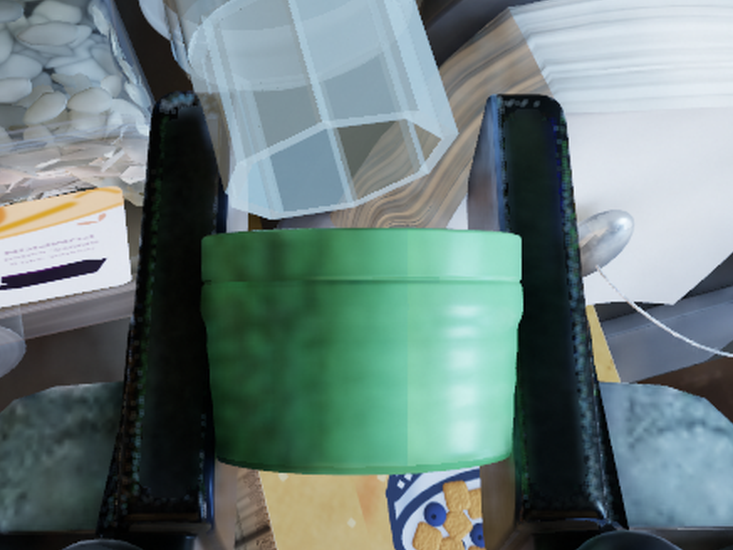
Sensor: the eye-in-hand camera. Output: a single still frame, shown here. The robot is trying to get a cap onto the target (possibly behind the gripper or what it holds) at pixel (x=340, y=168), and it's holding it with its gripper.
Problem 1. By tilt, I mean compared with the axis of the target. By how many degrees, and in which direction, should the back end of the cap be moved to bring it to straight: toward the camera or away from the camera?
14.2°, toward the camera
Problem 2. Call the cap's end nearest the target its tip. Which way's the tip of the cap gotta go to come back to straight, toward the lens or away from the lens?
Away
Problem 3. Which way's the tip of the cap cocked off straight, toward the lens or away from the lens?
Toward
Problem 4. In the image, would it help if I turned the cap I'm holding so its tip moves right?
No
